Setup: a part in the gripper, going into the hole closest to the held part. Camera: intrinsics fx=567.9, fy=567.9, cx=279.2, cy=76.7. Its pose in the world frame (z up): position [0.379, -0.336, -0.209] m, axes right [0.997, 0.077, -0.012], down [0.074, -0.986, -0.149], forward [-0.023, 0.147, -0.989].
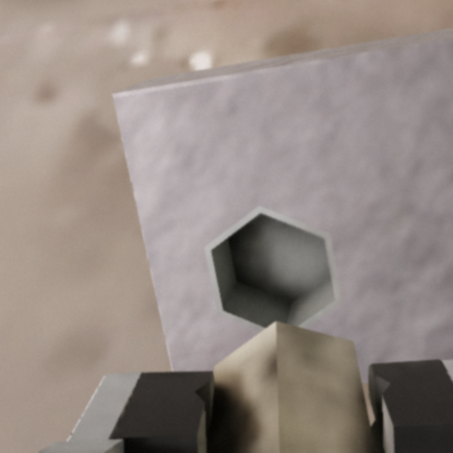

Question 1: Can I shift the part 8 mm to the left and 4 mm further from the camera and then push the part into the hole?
Not yet. Swing the part's back end 12° to the left and 8° nearer to the camera, pivoting on its leading end. Then make that move, and push it straight in.
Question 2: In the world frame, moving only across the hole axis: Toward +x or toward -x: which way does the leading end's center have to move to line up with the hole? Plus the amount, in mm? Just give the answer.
-x, 9 mm
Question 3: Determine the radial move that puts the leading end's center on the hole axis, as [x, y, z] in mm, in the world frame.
[-8.5, -2.1, -1.7]
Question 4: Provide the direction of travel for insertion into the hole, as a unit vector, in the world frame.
[0.11, 0.30, -0.95]
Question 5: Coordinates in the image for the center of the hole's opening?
(272, 275)
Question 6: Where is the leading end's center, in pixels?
(291, 384)
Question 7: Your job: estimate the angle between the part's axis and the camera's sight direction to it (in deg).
47°
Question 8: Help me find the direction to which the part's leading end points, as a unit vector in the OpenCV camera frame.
[-0.03, -0.31, 0.95]
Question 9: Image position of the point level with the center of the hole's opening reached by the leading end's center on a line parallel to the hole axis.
(312, 269)
